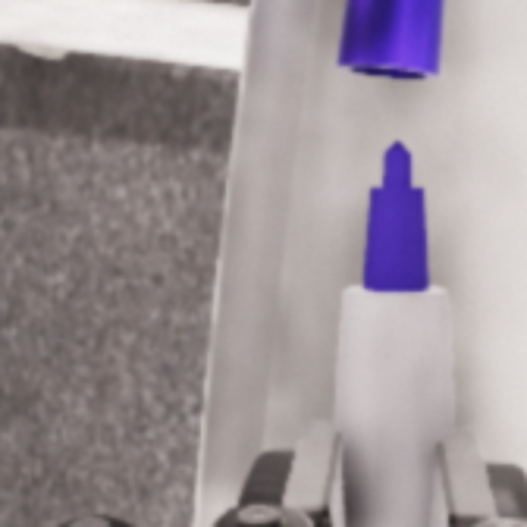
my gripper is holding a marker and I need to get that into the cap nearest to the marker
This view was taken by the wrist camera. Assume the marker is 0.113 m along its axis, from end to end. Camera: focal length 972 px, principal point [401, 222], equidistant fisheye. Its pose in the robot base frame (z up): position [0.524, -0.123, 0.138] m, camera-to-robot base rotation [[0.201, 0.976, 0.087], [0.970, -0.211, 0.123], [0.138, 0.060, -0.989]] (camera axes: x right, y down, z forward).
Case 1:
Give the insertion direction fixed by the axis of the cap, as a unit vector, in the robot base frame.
[-0.95, 0.30, 0.00]
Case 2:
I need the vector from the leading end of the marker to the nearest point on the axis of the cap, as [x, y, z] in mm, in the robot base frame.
[-0.7, -2.3, -0.3]
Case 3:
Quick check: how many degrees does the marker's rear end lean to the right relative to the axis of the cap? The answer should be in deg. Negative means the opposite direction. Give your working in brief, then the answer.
Leading end at [397, 139]
50 mm back along its center line: [393, 470]
If it were straight, that would be at [366, 469]
The difference has a component of 27.4 px to the right
At about 6.57 px/mm, that's 27.4 / 6.57 = 4.2 mm
Its rear end leans asin(4.2 / 50) = 5° that way, so its leading end points to the left
Final answer: 5
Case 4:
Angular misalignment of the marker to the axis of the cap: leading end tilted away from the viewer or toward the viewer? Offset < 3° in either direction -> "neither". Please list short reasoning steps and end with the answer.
If it were straight, the marker would be seen about 88° from end-on
It's seen about 88° from end-on
Its rear end leans 88 - 88 = 0°
Final answer: neither
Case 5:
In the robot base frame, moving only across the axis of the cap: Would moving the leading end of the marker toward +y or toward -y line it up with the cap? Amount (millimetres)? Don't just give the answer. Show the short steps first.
Move to the right ≈ -2.4 mm, along [0.30, 0.95, 0.12]
Move away from the viewer ≈ 0.0 mm, along [0.04, 0.12, -0.99]
y: -2.4 × 0.95 + 0.0 × 0.12 = -2.3 mm
Final answer: 2.3 mm -y
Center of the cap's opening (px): [388, 72]
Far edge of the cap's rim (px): [388, 76]
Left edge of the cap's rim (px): [347, 68]
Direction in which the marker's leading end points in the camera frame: [0.01, -1.00, -0.05]
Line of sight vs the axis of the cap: 84°
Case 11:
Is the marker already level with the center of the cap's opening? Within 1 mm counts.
No
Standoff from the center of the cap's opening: 9.7 mm
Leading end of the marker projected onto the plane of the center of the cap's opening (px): [404, 74]
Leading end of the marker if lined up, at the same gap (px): [381, 137]
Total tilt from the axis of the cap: 5°
